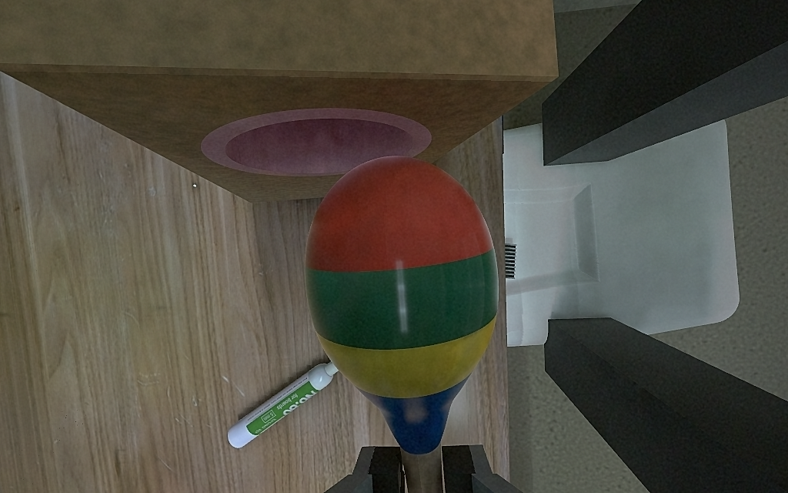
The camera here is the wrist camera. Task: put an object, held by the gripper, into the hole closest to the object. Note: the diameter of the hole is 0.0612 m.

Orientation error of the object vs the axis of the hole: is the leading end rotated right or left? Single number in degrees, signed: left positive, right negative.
1
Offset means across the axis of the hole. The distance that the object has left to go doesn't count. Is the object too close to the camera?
Yes.
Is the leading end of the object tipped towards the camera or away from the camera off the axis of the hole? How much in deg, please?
towards, 6°
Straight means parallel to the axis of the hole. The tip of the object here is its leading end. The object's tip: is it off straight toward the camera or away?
Toward, by 6°.
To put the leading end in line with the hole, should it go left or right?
left
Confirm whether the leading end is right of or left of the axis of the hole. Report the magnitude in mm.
right, 18.9 mm
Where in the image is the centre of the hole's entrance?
[325, 153]
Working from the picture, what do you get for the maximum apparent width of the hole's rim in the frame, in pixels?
189 px
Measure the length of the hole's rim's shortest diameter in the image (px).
54 px
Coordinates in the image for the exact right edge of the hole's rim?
[412, 146]
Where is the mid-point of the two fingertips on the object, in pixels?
[423, 463]
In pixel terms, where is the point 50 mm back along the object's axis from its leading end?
[406, 320]
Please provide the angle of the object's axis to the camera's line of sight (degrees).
82°
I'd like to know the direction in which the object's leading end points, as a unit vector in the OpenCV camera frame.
[-0.12, -0.98, -0.16]
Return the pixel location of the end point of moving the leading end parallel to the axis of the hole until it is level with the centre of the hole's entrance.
[384, 129]
